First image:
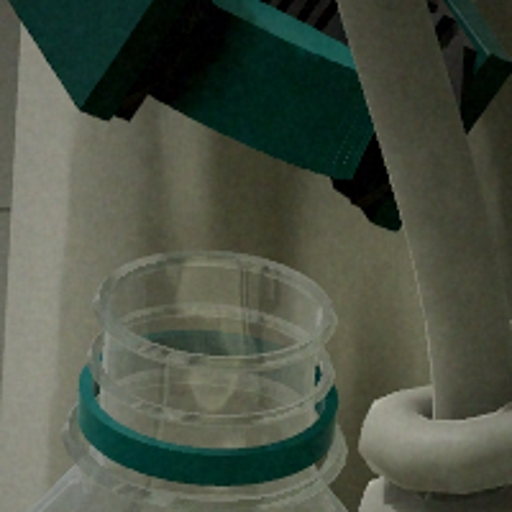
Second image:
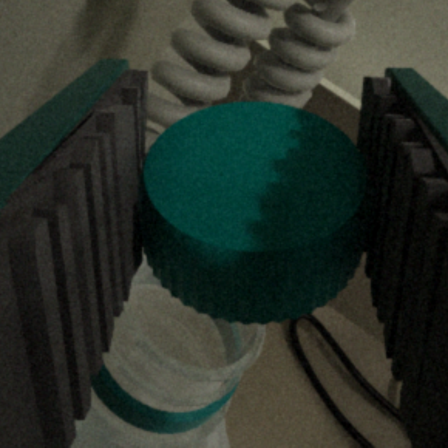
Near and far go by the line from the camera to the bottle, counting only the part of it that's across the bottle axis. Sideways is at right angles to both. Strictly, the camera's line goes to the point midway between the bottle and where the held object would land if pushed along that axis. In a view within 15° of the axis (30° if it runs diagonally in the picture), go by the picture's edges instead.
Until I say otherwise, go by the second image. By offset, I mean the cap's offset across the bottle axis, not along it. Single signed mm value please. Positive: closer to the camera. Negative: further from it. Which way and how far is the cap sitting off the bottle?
3

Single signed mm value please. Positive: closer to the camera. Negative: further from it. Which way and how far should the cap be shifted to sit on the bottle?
-3

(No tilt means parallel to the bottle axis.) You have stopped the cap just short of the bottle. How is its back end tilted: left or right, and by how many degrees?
Left, 22°

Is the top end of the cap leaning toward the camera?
Yes
